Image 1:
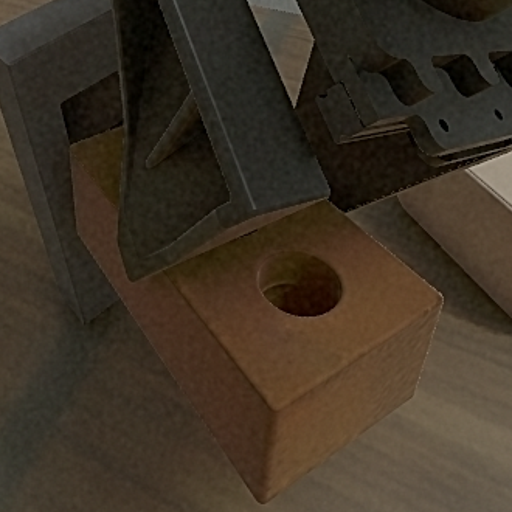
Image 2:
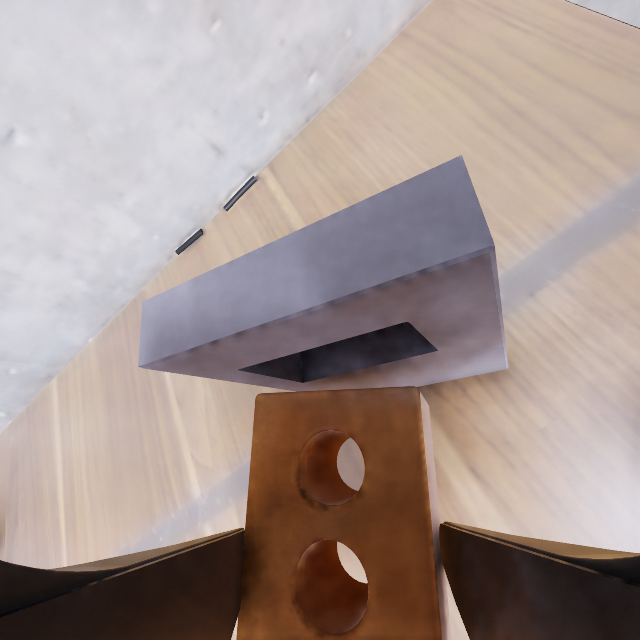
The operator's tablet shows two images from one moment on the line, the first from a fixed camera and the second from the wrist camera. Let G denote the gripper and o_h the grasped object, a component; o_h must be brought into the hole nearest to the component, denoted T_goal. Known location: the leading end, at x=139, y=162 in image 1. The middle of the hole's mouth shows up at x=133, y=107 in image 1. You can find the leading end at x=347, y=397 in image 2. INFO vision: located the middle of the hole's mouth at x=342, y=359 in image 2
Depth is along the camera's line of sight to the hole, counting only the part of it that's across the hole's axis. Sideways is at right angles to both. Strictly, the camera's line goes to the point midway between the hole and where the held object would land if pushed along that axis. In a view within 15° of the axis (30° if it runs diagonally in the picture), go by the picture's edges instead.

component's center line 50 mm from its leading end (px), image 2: x=349, y=561
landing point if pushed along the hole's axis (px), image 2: x=343, y=370
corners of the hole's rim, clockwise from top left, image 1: x=59, y=103, x=186, y=30, x=192, y=110, x=79, y=185
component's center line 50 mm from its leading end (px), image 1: x=224, y=256
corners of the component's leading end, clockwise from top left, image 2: x=254, y=392, x=418, y=385, x=428, y=402, x=300, y=406
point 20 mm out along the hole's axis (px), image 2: x=352, y=423
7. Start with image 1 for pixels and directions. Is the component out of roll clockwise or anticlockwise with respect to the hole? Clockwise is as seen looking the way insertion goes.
clockwise
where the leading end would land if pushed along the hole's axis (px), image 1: x=122, y=148
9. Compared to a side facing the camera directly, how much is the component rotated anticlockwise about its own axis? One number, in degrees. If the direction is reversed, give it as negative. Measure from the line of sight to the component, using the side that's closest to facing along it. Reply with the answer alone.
-30.2
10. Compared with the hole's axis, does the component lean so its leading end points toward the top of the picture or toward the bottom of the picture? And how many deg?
up, 4.7°
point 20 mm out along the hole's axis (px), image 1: x=169, y=136
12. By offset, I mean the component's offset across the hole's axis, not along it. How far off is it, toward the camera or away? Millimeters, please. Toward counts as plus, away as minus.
-10.5 mm
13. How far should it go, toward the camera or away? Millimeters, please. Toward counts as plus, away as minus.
+10.5 mm
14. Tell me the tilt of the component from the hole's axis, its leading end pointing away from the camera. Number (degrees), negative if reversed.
+6.6
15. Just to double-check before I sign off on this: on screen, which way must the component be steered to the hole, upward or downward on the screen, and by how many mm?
Upward, 13.6 mm
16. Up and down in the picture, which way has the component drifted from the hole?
Down
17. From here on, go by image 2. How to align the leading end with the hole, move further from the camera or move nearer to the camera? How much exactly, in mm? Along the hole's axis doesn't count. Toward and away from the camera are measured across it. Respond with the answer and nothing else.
nearer, 17.1 mm
